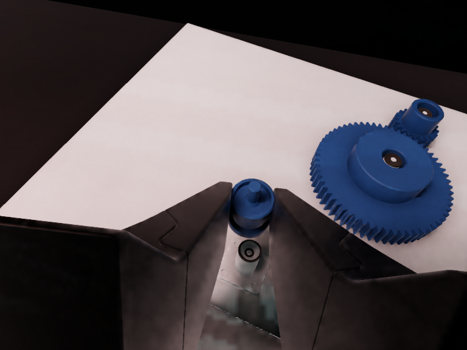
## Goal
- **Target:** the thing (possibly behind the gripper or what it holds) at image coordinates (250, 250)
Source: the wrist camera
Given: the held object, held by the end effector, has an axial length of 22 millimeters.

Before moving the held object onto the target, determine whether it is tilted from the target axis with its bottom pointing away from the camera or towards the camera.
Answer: away
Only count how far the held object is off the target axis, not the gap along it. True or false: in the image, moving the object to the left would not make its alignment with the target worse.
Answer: False
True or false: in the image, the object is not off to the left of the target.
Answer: False
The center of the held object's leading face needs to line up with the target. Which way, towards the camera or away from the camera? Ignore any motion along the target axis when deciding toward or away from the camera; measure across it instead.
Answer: towards
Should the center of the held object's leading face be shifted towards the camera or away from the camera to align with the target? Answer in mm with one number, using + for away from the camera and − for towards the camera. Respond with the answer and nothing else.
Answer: -6
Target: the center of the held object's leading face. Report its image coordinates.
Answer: (248, 217)
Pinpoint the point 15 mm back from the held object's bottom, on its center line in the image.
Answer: (252, 197)
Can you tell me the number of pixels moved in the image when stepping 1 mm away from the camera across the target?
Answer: 2.7
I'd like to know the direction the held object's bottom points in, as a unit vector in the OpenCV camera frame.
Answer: [-0.04, 0.51, 0.86]
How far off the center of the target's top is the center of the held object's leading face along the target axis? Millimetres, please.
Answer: 11 mm
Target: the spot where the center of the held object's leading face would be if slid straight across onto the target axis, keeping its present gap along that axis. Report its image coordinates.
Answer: (254, 237)
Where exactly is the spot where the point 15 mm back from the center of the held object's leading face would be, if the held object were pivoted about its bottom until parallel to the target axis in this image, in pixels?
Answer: (254, 194)
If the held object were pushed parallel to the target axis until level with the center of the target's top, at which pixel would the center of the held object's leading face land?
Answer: (244, 231)
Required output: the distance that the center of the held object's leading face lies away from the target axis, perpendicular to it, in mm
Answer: 7
